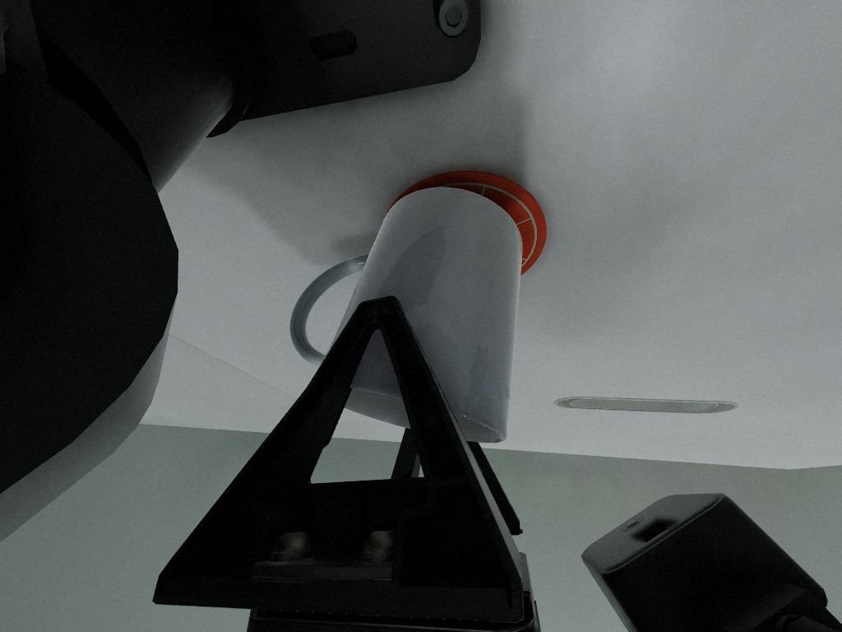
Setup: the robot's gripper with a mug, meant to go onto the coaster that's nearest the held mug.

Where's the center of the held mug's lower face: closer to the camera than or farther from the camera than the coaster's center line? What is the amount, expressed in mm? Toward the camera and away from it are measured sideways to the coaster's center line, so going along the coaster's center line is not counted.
Closer, 12.7 mm

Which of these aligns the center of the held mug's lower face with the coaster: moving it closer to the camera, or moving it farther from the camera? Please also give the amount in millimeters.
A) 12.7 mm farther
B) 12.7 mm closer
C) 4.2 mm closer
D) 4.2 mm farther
A

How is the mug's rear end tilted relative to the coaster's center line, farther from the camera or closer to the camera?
Farther
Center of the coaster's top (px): (460, 247)
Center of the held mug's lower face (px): (450, 244)
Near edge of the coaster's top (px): (464, 172)
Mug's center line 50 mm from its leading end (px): (431, 320)
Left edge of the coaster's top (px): (382, 247)
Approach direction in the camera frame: [0.09, -0.86, 0.51]
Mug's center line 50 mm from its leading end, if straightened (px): (446, 320)
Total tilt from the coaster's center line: 9°
